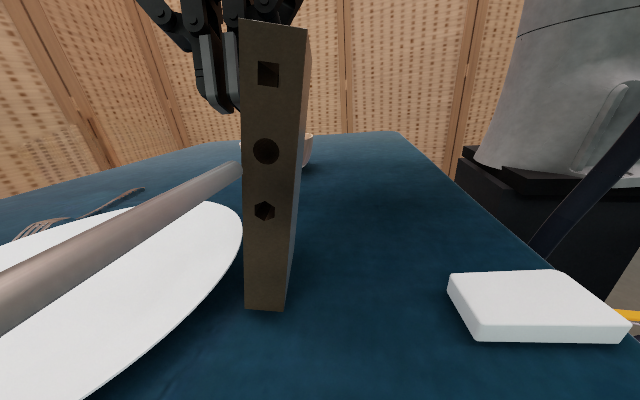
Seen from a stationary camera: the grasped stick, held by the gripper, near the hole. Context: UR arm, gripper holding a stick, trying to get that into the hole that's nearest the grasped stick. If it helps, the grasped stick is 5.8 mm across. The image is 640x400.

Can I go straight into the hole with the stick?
Not yet. Tilt the stick's tail end 7° right, pivoting on its leading end. Move the stick 7 mm right and 3 mm up in the image. Then slide it straight in.
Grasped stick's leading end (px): [235, 168]
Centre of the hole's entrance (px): [266, 151]
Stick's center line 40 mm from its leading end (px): [107, 242]
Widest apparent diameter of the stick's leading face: 19 px
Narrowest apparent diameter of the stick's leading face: 16 px
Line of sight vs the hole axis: 18°
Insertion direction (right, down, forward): [0.00, -0.41, 0.91]
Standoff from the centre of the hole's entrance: 14 mm
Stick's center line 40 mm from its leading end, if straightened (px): [139, 243]
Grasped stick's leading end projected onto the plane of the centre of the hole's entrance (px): [248, 158]
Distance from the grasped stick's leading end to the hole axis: 7 mm
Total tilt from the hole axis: 7°
